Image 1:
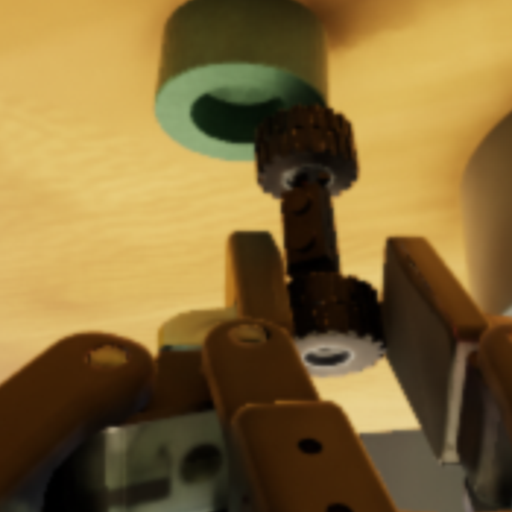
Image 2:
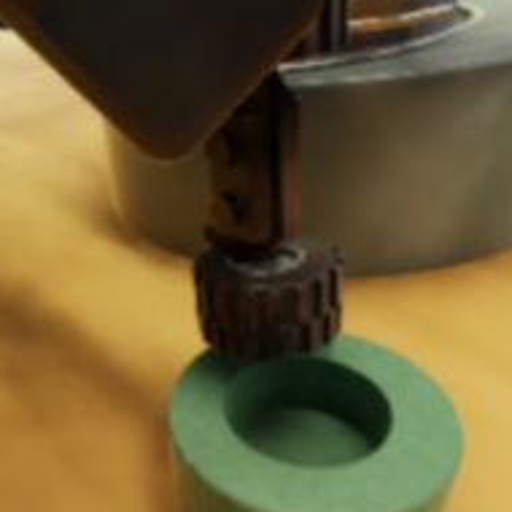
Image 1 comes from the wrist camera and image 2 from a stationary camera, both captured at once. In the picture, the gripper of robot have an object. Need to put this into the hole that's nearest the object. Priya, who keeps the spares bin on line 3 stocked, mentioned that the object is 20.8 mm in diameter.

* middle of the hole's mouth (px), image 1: [240, 116]
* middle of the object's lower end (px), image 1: [303, 132]
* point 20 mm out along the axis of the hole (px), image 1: [236, 198]
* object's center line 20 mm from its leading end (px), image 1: [312, 215]
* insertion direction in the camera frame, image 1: [0.08, -0.79, 0.60]
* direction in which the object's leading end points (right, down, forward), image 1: [-0.01, -0.77, 0.64]
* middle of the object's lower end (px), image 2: [267, 326]
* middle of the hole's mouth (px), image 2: [303, 405]
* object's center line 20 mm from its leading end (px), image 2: [261, 199]
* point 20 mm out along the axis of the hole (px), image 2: [314, 278]
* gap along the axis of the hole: 4.4 mm
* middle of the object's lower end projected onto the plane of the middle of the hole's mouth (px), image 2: [267, 349]
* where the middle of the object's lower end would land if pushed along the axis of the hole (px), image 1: [303, 115]
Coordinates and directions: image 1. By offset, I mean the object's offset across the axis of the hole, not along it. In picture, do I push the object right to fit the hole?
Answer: No
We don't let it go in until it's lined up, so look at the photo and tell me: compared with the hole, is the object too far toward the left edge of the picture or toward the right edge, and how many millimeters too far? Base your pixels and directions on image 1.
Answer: Toward the right edge, 13.2 mm
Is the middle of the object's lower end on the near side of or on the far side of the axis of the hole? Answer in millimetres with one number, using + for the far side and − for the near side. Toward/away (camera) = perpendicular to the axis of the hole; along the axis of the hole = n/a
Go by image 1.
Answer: -1.1
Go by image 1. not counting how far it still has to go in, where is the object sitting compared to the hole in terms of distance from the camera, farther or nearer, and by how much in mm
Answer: nearer, 1.1 mm
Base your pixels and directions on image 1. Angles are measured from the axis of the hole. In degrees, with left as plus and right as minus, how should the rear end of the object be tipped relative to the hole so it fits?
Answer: +5°
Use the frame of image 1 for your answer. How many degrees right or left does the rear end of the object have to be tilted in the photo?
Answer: 5° left.
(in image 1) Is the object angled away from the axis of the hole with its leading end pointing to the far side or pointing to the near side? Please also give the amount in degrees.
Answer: 2° to the far side
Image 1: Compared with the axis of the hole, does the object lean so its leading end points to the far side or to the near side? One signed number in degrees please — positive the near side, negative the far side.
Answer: -2
